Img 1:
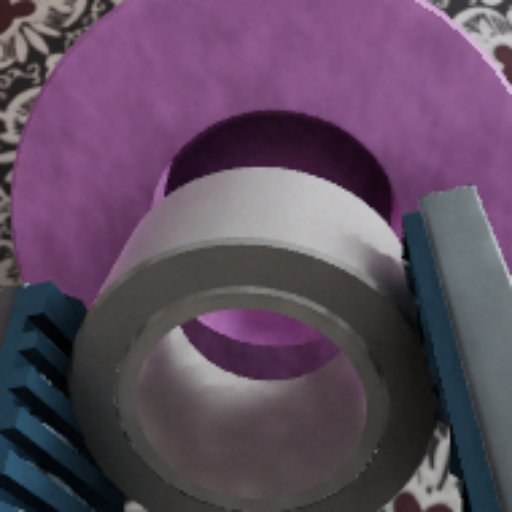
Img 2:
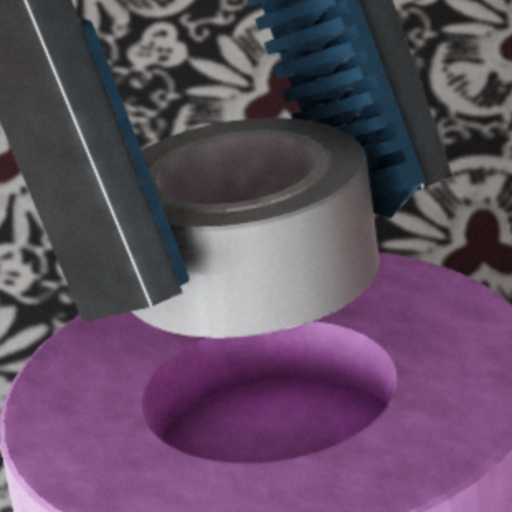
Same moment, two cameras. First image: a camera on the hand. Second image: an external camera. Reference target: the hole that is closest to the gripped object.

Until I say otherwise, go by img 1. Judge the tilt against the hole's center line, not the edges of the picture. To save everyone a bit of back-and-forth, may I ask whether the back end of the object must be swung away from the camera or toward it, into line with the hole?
Toward
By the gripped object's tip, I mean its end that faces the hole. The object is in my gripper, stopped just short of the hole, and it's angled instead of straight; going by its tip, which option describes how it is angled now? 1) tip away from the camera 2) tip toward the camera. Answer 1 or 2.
2
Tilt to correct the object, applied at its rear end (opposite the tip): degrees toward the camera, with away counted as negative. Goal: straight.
5°
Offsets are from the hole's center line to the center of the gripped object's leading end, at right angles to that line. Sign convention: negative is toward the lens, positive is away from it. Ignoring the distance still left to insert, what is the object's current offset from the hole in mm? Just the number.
2
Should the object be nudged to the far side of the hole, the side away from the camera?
No
